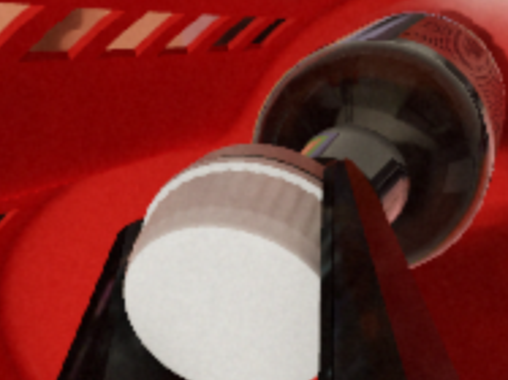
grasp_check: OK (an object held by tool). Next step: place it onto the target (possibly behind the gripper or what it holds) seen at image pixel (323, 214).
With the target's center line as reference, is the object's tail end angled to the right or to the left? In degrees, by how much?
3° right
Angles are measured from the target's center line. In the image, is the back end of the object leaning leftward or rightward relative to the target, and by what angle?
Rightward, 3°
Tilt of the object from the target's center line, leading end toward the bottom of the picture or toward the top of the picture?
up
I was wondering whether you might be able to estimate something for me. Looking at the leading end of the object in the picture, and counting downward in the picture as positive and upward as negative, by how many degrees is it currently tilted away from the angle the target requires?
-15°
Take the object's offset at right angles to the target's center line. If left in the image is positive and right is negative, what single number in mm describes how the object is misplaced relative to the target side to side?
+2.9 mm
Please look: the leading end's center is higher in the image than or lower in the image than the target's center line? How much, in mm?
2.3 mm higher
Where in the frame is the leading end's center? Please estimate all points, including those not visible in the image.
(265, 229)
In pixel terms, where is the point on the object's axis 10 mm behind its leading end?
(242, 285)
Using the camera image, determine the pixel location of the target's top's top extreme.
(324, 155)
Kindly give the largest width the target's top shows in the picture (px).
122
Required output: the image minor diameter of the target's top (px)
112
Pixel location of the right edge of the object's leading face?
(368, 234)
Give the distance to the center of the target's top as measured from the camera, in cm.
11.2 cm
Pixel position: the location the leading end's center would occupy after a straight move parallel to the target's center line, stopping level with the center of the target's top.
(299, 194)
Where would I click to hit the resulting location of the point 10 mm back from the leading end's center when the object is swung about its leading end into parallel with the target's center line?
(235, 260)
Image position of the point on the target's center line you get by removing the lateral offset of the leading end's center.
(293, 252)
